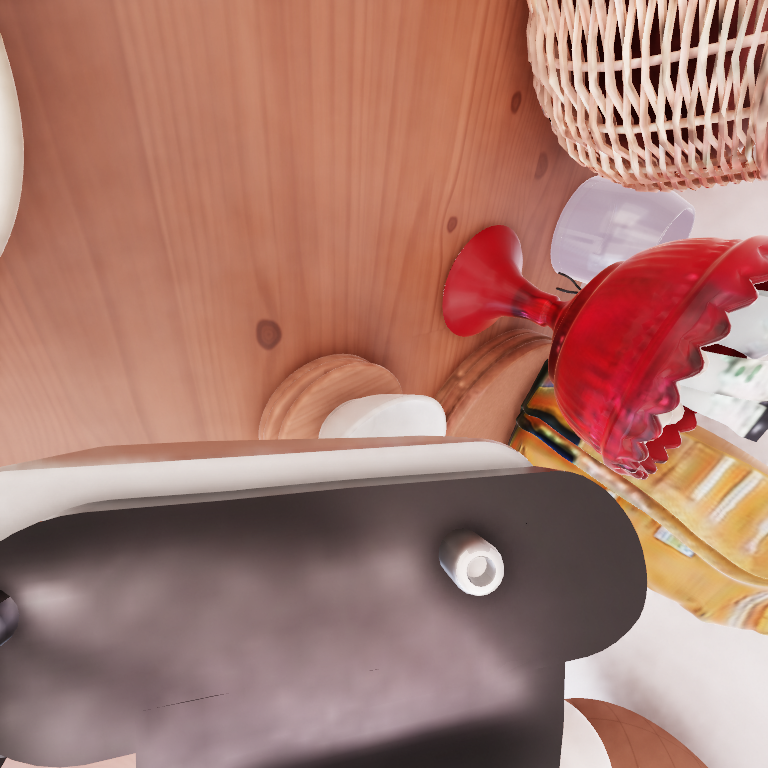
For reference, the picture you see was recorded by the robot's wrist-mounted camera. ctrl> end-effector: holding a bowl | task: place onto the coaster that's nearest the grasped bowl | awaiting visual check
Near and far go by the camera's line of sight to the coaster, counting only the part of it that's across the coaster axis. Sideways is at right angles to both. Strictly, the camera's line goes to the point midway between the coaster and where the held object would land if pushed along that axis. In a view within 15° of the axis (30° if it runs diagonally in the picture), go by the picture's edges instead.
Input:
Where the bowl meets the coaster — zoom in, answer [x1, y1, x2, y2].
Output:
[240, 300, 510, 570]
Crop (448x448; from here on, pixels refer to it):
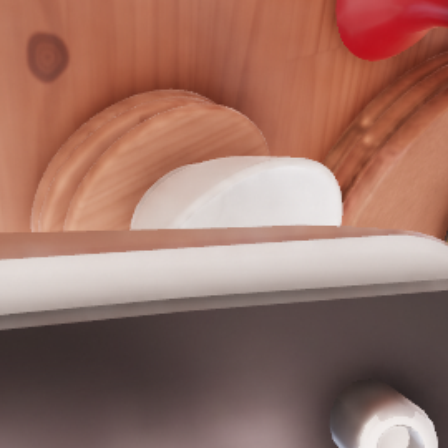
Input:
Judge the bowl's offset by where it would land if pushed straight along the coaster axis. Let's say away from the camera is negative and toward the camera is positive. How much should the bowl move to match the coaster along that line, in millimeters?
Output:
-7.3 mm
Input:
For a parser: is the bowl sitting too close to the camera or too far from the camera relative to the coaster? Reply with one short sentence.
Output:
It is too close to the camera.
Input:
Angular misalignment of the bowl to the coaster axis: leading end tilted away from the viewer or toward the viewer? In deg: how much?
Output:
toward, 1°
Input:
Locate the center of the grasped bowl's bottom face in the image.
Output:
(179, 211)
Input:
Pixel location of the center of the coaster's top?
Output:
(180, 215)
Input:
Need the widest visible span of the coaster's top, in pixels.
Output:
240 px
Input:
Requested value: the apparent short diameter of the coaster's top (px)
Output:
153 px
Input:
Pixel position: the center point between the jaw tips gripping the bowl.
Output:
(125, 310)
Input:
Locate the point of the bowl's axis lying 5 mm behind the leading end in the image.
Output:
(187, 218)
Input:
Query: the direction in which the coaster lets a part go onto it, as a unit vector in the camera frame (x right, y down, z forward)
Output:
[-0.59, -0.48, 0.65]
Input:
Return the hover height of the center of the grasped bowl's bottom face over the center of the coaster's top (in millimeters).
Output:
4.3 mm
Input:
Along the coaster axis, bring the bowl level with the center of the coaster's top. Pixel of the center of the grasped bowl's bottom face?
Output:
(173, 204)
